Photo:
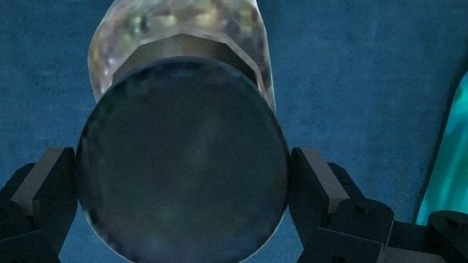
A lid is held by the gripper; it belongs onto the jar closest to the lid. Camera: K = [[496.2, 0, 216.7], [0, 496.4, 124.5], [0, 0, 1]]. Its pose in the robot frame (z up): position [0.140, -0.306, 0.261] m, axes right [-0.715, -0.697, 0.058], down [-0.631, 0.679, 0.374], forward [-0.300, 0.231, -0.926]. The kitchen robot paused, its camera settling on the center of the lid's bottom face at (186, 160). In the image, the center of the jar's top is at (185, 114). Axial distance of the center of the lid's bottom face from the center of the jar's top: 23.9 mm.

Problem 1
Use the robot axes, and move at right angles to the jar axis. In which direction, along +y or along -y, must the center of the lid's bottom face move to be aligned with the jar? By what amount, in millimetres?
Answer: -y, 4.6 mm
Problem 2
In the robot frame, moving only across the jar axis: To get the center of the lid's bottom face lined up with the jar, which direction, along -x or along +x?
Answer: +x
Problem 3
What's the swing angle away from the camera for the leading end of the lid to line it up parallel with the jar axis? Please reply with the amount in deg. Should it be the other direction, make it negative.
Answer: -5
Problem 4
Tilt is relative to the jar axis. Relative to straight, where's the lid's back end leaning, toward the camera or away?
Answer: It's leaning toward the camera.
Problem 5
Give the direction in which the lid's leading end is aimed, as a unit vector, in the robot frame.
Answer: [-0.06, 0.06, -1.00]
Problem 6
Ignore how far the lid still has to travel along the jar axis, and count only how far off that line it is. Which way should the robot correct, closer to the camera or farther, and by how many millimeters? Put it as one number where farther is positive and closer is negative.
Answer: -6.7 mm
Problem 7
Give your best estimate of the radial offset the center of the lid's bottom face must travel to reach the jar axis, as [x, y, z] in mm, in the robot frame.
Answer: [4.9, -4.6, 0.0]
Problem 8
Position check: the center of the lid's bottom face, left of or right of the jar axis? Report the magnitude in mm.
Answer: Right, 0.5 mm
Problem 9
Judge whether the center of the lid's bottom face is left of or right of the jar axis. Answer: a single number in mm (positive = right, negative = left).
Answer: 0.5
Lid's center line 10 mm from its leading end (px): (186, 172)
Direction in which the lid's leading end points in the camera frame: [-0.06, -0.29, 0.95]
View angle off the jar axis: 21 deg
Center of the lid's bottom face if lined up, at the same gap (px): (185, 141)
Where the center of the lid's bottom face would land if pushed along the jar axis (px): (186, 131)
